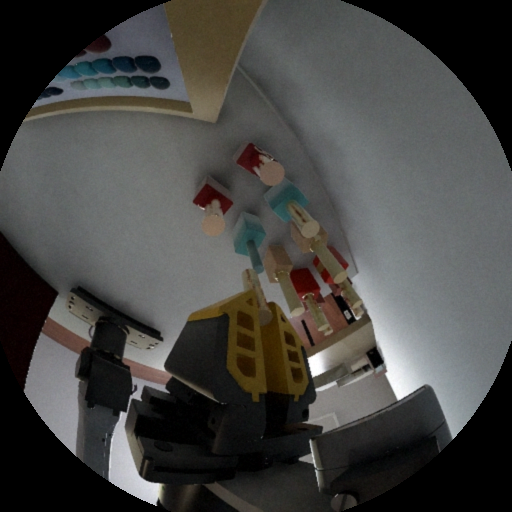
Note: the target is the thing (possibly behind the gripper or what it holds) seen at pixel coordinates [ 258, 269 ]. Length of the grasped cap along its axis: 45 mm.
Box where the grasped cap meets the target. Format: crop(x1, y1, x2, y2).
crop(190, 220, 290, 320)
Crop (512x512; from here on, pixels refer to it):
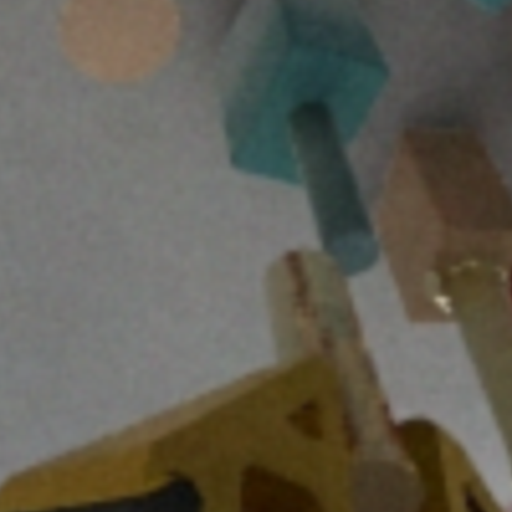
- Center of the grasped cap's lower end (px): (303, 282)
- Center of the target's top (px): (353, 254)
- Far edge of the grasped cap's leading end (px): (312, 313)
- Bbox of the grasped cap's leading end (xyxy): [262, 248, 343, 315]
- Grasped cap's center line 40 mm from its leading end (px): (353, 475)
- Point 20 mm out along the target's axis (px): (383, 347)
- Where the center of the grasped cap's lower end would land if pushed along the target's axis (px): (296, 258)
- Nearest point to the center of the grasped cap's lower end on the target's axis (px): (361, 278)
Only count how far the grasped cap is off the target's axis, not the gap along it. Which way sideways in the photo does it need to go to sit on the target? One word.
right
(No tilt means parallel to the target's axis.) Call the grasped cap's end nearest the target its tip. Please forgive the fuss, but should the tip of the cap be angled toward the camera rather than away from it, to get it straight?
Yes
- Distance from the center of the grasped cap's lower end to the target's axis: 9.0 mm
